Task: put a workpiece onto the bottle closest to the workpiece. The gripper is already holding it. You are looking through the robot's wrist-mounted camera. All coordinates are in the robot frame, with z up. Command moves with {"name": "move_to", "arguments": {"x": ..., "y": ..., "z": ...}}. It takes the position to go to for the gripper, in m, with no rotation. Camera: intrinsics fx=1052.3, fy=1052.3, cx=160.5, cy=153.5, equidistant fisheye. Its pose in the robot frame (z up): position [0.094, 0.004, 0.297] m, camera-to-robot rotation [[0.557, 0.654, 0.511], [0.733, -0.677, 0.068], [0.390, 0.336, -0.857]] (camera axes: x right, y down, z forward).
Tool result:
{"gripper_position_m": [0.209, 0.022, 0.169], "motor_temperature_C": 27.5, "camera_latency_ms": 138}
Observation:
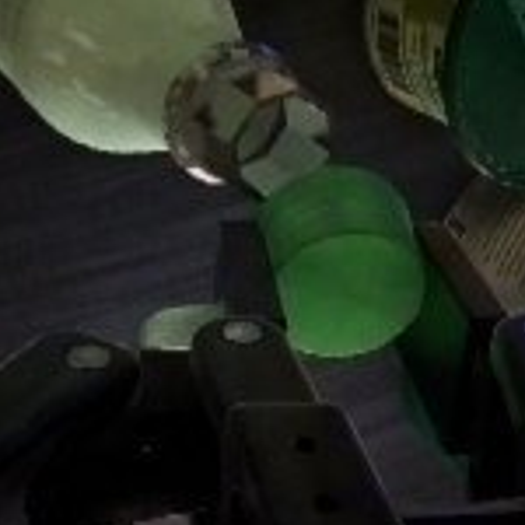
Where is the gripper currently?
[0.209, 0.022, 0.169]
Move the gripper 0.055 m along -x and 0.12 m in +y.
{"name": "move_to", "arguments": {"x": 0.154, "y": 0.142, "z": 0.169}}
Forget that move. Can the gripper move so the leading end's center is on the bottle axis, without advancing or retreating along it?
{"name": "move_to", "arguments": {"x": 0.195, "y": 0.025, "z": 0.169}}
